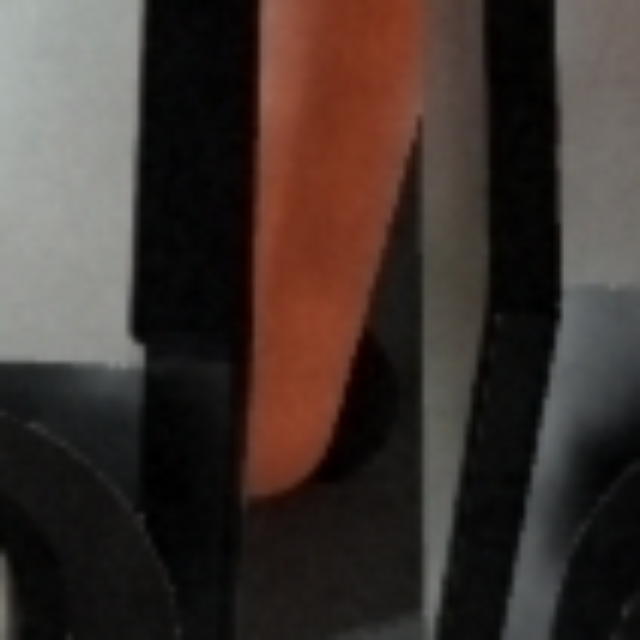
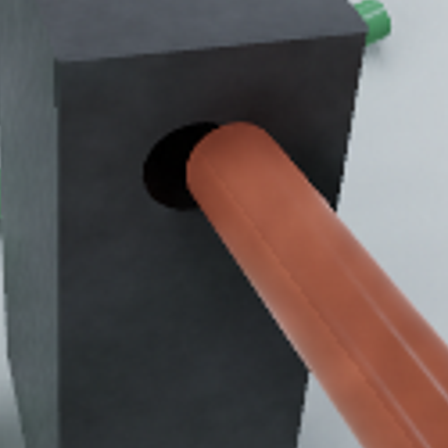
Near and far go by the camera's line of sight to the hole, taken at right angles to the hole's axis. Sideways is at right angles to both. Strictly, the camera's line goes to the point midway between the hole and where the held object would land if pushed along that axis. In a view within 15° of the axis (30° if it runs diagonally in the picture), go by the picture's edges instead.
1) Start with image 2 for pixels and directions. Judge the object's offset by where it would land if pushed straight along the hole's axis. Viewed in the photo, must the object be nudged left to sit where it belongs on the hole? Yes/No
Yes

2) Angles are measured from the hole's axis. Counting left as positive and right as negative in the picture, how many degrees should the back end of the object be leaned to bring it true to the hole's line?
6°

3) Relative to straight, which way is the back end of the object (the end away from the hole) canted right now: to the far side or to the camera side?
Camera side

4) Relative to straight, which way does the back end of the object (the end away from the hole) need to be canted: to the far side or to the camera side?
Far side
